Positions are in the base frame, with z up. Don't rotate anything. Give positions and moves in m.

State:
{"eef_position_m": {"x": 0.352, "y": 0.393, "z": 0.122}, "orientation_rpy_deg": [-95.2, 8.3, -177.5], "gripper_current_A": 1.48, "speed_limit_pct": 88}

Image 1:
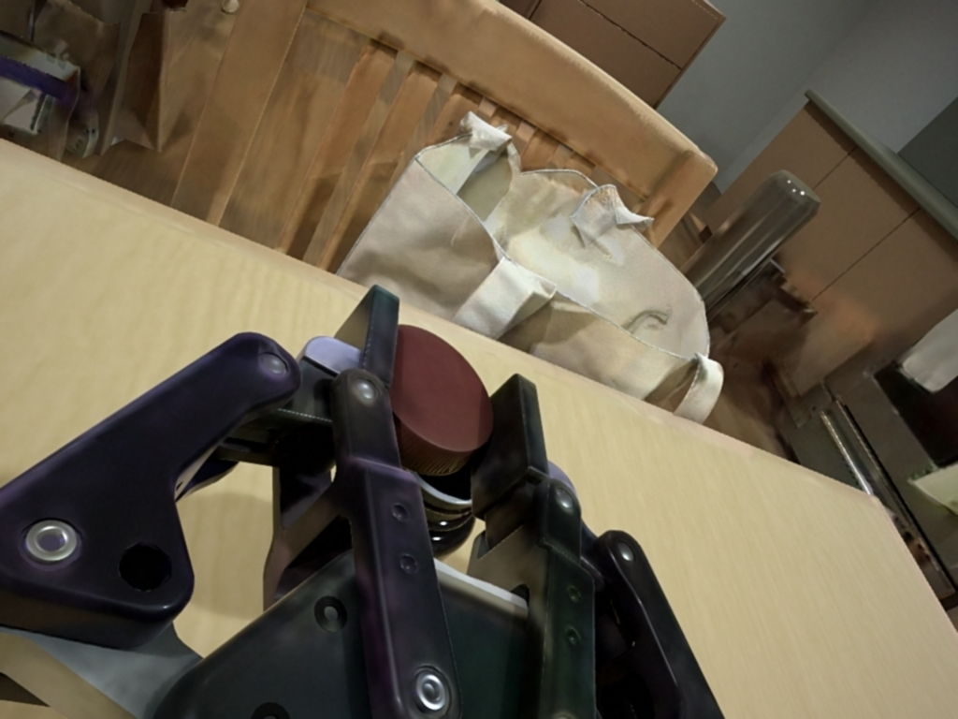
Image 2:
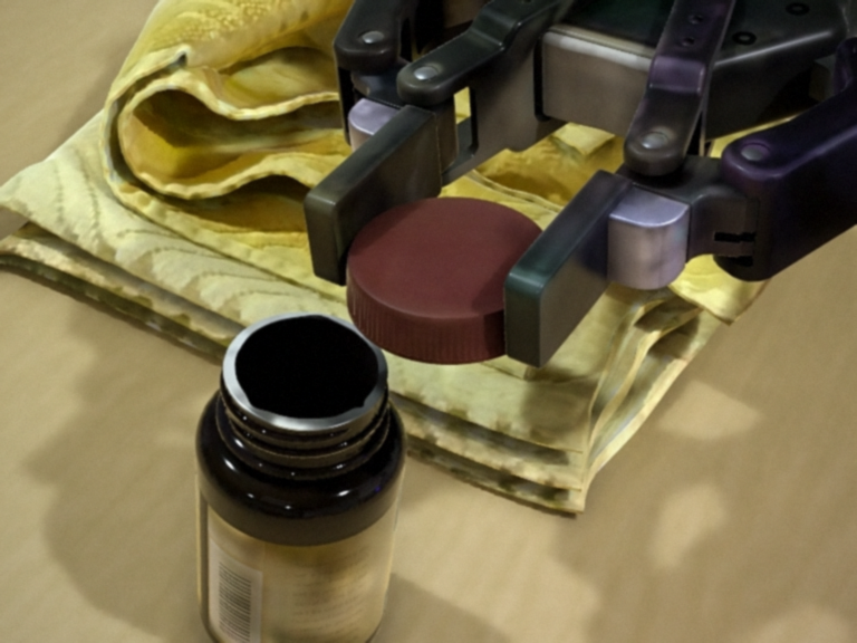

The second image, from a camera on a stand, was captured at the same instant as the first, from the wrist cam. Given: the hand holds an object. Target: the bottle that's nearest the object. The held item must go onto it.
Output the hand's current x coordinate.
0.352 m
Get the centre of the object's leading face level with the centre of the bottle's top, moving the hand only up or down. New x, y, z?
{"x": 0.352, "y": 0.393, "z": 0.096}
